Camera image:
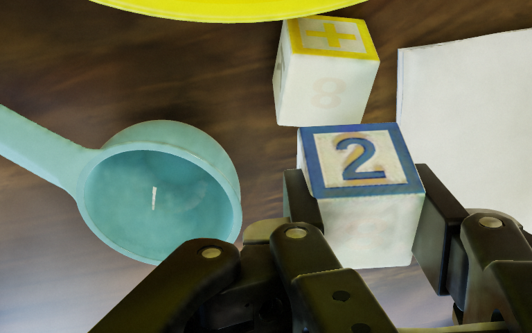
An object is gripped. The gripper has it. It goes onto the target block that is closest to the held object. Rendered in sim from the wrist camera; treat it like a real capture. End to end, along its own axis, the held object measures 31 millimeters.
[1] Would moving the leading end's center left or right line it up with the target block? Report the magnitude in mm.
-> 0 mm

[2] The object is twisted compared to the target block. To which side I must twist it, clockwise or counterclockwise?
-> Clockwise

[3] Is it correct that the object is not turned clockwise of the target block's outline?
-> Yes

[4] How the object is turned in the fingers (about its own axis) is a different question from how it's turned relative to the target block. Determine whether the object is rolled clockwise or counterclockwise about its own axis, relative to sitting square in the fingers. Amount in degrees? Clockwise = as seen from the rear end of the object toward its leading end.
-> counterclockwise, 1.0°

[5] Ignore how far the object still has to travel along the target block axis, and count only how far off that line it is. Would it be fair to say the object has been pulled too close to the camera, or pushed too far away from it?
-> pushed

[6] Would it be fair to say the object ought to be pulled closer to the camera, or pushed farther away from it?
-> pulled

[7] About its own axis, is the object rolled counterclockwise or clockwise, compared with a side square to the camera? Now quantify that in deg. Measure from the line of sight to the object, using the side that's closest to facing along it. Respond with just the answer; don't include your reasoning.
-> clockwise, 14.4°
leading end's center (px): [344, 161]
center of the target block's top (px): [327, 95]
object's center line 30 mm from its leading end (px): [363, 234]
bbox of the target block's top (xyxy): [276, 52, 381, 132]
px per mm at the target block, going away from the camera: 2.4
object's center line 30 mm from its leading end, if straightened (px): [362, 235]
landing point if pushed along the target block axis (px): [332, 110]
